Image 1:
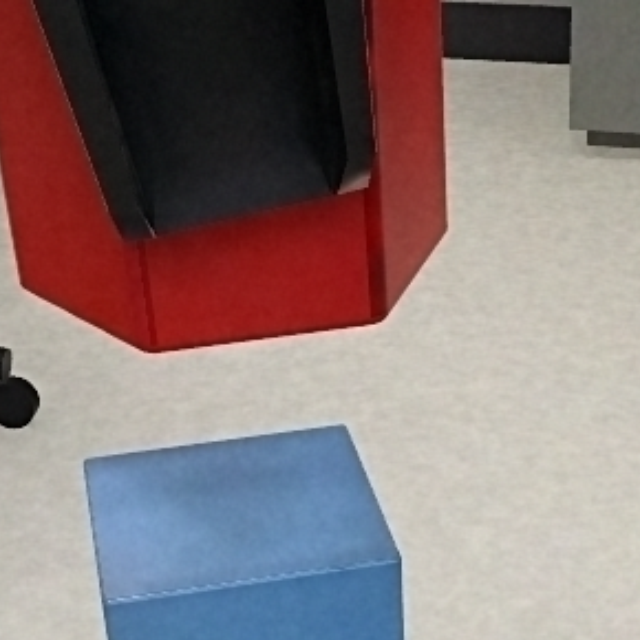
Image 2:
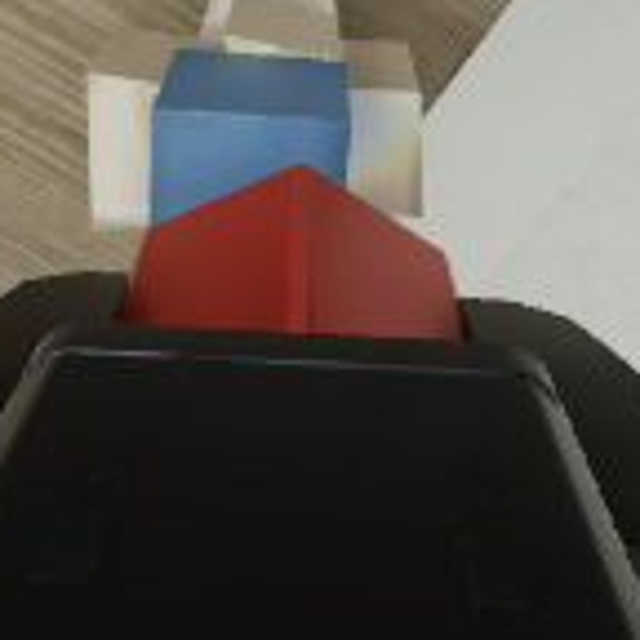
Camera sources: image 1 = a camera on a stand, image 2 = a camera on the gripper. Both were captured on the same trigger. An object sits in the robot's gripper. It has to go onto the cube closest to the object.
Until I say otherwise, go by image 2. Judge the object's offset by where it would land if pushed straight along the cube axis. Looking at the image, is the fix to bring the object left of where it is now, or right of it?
The fix is to bring it left.

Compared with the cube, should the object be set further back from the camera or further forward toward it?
Further forward

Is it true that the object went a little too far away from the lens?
Yes

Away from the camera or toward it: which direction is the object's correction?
Toward the camera.
